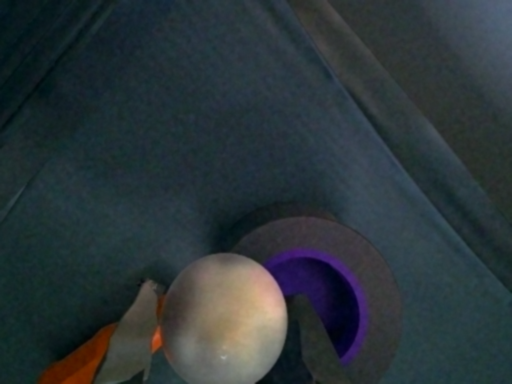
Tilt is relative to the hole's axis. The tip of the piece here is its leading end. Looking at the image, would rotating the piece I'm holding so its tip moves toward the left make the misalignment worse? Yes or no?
Yes
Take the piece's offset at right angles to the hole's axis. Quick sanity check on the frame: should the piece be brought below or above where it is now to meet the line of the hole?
Below
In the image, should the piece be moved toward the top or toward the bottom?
Bottom
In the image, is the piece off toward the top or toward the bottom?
Top
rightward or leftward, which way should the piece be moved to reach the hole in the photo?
rightward
